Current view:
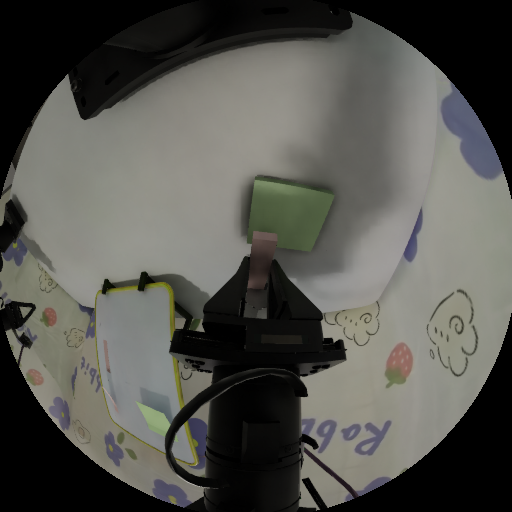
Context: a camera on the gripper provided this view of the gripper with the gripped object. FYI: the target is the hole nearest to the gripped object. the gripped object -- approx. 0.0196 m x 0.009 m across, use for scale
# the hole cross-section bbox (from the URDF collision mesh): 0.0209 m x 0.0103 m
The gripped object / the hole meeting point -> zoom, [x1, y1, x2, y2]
[210, 220, 310, 320]
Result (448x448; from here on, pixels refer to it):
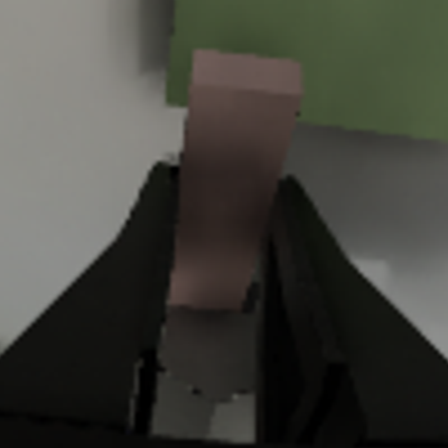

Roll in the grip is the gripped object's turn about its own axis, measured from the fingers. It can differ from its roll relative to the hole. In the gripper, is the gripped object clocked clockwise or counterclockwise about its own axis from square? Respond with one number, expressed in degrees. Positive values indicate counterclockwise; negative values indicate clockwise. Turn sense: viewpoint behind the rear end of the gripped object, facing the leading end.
-1

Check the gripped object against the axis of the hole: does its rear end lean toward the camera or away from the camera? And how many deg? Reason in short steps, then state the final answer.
Leading end at [202, 293]
50 mm back along its center line: [229, 165]
If it were straight, that would be at [230, 153]
The difference has a component of 11.0 px toward the camera
At about 3.51 px/mm, that's 11.0 / 3.51 = 3.1 mm
Its rear end leans asin(3.1 / 50) = 4° that way, so its leading end points away from the camera
Answer: toward, 4°

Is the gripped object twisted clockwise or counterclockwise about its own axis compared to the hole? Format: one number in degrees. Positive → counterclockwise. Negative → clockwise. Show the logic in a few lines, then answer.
Across its leading end, its midline runs from [163, 289] to [241, 296]
Matched to the hole, that would run from [163, 288] to [241, 297]
So it's rolled about 1° counterclockwise
Answer: +1
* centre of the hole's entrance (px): [222, 294]
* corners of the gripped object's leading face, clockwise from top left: [165, 273], [242, 281], [241, 312], [162, 304]
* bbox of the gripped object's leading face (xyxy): [162, 273, 242, 312]
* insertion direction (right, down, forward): [-0.12, 0.69, 0.72]
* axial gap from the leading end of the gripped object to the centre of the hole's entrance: 2.3 mm
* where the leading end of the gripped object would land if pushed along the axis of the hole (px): [201, 298]
